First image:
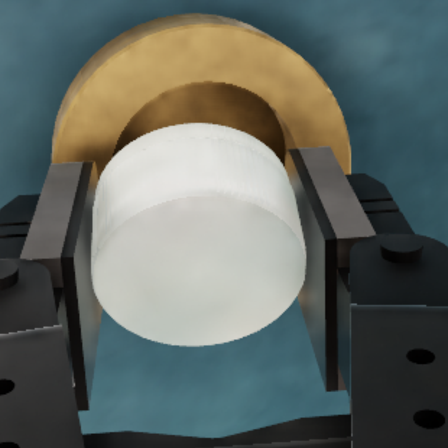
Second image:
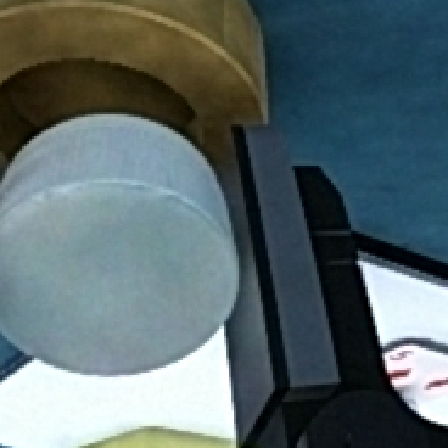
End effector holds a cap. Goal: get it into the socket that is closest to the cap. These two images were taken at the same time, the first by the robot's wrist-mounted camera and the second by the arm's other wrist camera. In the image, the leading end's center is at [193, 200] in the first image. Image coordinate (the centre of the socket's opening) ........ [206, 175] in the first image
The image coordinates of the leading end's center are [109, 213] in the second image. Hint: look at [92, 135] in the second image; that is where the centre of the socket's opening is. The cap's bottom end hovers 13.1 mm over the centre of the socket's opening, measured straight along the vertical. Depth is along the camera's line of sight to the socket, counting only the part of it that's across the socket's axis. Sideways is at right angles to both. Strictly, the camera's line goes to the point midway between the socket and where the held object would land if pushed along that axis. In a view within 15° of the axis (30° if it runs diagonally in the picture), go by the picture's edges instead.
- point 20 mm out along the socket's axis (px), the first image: [226, 211]
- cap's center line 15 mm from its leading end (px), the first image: [199, 269]
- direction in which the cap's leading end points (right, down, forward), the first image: [-0.09, -0.61, 0.79]
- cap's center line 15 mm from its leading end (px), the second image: [108, 285]
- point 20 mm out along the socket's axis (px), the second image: [74, 254]
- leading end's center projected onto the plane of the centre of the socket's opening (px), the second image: [119, 138]
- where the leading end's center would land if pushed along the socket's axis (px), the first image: [182, 177]
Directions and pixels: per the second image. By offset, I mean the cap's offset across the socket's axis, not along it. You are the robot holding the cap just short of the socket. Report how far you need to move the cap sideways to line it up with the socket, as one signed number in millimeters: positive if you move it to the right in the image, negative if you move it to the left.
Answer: -4 mm
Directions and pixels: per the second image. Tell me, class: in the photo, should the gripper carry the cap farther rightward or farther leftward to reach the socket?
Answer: It should carry it farther leftward.
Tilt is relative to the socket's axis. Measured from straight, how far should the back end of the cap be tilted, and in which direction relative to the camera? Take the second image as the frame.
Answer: 25°, away from the camera
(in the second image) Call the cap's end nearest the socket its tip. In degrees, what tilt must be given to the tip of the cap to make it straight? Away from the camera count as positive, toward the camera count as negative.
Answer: -25°
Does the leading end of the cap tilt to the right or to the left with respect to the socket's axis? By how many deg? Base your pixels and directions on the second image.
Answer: left, 3 degrees
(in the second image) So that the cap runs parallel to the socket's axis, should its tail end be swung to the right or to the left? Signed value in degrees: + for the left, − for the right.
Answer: +3
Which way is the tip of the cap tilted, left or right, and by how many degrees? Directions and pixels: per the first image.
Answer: Right, 14 degrees
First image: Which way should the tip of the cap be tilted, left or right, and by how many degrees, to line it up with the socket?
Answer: Left, 14 degrees
